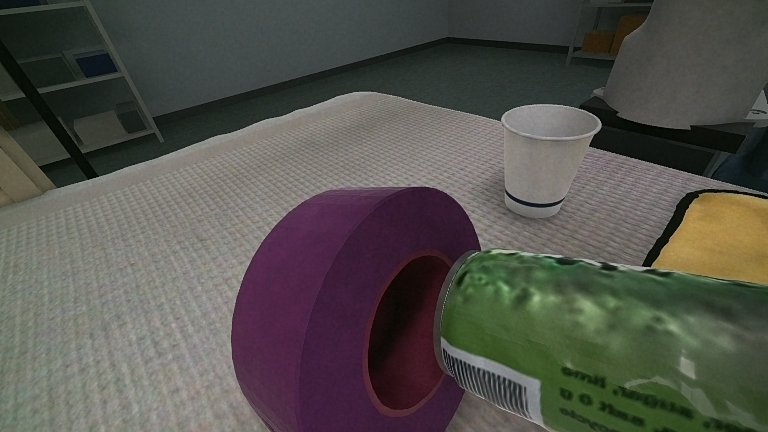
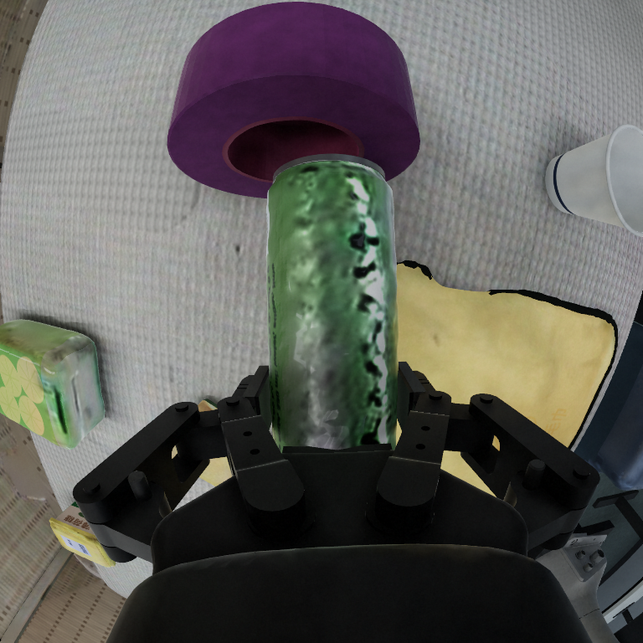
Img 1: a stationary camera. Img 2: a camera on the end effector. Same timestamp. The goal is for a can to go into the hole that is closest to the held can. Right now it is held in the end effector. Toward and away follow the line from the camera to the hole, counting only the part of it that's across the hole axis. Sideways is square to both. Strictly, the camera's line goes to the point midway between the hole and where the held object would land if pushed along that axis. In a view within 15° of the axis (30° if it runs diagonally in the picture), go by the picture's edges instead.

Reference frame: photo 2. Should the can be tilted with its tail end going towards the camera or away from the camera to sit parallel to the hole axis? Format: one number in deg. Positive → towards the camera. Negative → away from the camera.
1
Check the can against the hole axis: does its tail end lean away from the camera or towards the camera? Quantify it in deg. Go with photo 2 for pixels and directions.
Away, 1 deg
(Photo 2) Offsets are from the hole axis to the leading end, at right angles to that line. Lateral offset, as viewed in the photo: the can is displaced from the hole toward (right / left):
Right
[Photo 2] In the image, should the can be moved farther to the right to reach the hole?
No
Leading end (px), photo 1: [467, 311]
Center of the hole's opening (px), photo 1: [421, 330]
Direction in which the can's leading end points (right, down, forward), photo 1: [-0.74, -0.07, 0.67]
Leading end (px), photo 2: [328, 178]
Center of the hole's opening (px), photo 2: [293, 156]
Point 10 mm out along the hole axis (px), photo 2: [293, 174]
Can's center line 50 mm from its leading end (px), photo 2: [331, 284]
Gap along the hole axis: 12.4 mm
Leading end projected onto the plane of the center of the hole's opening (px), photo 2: [328, 156]
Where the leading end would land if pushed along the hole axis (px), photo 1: [442, 304]
